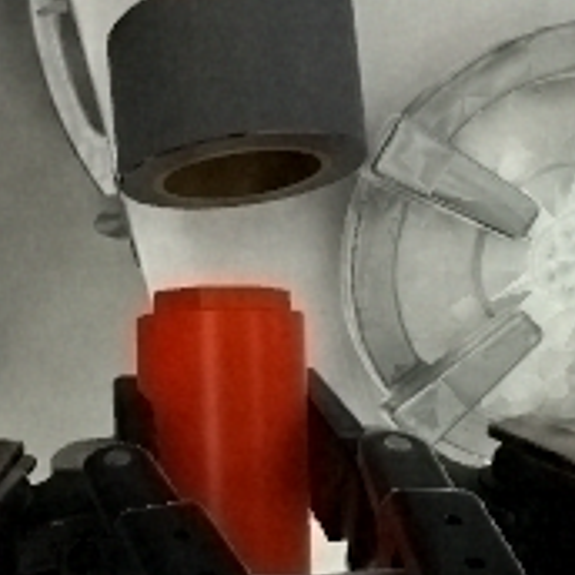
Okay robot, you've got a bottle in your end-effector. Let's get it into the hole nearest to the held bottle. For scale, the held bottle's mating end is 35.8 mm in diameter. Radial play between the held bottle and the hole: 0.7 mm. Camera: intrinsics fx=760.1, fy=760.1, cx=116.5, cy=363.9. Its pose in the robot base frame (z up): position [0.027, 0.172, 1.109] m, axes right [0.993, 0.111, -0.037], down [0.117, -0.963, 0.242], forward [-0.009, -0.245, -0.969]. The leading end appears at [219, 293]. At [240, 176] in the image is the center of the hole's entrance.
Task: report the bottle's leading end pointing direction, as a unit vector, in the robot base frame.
[-0.12, 0.96, -0.26]
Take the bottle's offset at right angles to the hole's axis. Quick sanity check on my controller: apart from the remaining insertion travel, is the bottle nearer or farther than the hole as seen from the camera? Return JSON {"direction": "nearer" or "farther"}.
{"direction": "nearer"}
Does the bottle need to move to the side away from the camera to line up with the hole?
Yes
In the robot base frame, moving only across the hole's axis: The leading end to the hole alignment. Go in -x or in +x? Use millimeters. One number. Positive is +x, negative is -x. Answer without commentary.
9.8
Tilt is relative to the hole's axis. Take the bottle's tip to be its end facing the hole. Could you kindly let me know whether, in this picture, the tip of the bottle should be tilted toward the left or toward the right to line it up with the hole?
The tip should be tilted toward the left.
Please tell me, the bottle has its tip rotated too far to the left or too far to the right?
Too far to the right.
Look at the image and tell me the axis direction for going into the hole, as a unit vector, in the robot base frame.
[-0.20, 0.94, -0.29]
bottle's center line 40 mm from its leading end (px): [220, 482]
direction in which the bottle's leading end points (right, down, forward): [0.00, -1.00, 0.02]
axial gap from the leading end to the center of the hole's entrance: 29.5 mm
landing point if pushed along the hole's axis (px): [206, 157]
